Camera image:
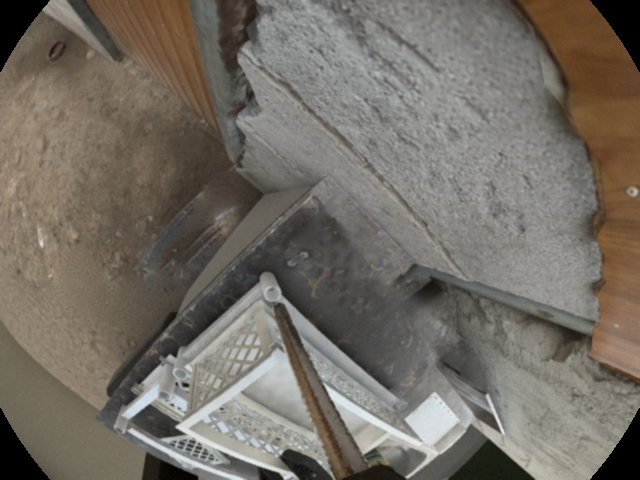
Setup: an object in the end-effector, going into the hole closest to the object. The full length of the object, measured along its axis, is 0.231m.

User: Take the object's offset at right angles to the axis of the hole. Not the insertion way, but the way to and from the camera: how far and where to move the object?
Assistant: 6 mm closer to the camera
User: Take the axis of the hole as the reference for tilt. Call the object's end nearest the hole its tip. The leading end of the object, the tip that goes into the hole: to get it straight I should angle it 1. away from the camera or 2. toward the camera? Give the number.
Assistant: 2
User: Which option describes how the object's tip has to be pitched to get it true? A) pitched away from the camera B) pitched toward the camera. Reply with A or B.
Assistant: B
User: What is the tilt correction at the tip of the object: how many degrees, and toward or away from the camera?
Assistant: 3° toward the camera
